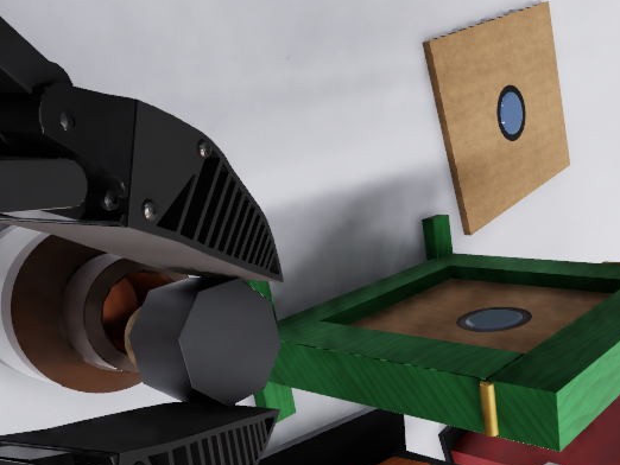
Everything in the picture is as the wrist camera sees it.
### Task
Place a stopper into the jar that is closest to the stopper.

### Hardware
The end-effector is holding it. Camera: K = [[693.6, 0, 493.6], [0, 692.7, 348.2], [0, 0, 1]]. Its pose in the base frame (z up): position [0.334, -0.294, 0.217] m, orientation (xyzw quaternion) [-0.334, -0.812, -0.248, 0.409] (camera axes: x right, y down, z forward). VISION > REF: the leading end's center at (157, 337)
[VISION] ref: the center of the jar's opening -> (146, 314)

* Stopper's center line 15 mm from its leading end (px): (195, 340)
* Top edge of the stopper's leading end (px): (163, 301)
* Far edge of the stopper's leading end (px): (188, 344)
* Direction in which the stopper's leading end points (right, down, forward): [-0.88, -0.04, 0.46]
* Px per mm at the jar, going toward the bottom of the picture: 3.5
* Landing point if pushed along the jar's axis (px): (129, 331)
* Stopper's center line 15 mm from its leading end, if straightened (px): (190, 345)
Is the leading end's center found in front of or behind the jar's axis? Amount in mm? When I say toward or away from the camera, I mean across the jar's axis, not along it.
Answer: In front, 4 mm
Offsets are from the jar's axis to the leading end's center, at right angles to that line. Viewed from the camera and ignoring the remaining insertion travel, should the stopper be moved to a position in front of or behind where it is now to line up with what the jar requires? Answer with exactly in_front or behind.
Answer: behind
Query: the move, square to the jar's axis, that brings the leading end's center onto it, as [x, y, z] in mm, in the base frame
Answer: [-6.8, 0.0, 0.0]
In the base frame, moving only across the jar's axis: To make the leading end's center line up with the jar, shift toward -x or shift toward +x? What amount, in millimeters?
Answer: -x, 7 mm
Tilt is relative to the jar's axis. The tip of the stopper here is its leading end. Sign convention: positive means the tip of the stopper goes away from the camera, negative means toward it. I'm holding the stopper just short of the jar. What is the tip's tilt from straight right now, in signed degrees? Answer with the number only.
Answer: -4.6
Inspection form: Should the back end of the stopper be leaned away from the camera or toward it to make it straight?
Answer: The back end should be leaned 4.6° toward the camera.
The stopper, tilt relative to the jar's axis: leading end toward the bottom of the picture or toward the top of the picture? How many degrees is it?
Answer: Down, 5.8°
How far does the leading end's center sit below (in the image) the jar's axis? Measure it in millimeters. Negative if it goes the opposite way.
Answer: 6
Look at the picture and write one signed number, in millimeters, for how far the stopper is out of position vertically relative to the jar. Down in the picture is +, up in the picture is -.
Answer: +6 mm
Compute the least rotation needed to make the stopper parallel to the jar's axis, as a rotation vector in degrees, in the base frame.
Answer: [1, 7, 0]
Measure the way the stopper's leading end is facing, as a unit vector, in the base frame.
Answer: [0.13, -0.01, -0.99]
